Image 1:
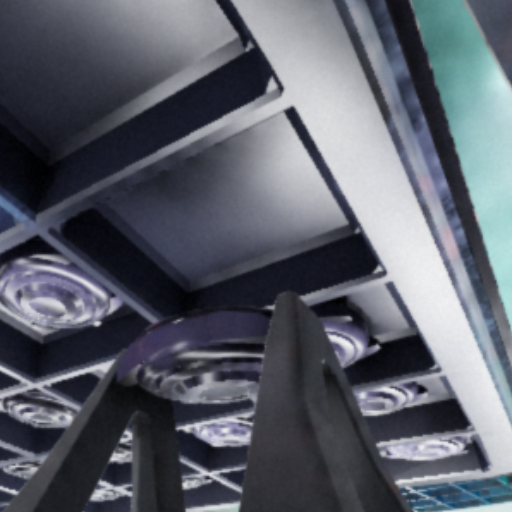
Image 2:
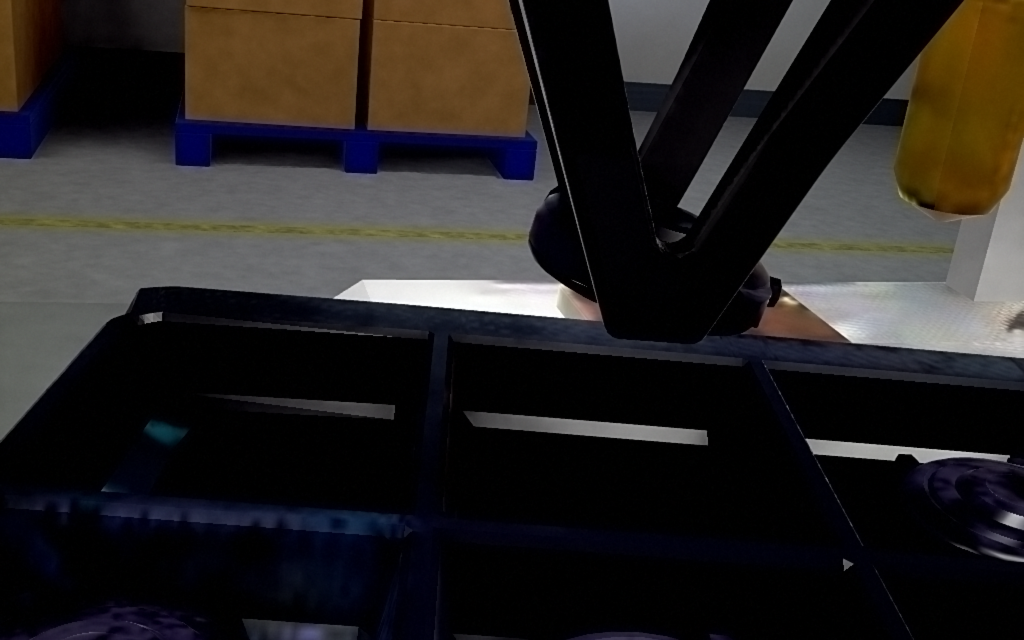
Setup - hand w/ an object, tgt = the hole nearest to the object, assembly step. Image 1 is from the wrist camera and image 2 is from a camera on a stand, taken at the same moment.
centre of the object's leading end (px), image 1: (219, 339)
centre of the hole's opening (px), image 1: (222, 253)
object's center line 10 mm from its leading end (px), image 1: (223, 381)
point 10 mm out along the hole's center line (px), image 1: (221, 283)
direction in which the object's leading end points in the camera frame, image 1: [-0.08, -0.89, 0.45]
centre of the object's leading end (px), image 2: (639, 284)
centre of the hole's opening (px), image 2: (617, 424)
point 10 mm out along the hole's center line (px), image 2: (625, 372)
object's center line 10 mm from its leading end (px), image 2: (660, 228)
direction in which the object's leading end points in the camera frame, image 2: [-0.30, 0.89, 0.34]
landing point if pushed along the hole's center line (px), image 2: (618, 425)
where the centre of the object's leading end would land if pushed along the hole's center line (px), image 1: (222, 254)
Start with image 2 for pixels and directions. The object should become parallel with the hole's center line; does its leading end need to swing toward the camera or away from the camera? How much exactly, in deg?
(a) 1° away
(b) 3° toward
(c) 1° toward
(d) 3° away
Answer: d
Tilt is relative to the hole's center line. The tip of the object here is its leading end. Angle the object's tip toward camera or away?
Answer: away
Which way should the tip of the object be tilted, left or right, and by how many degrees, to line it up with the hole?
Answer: Right, 11 degrees
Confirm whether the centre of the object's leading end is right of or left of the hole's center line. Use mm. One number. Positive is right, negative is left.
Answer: 0.2
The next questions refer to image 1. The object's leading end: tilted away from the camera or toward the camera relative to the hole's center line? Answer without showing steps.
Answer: toward
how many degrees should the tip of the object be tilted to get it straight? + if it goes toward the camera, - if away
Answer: -9°
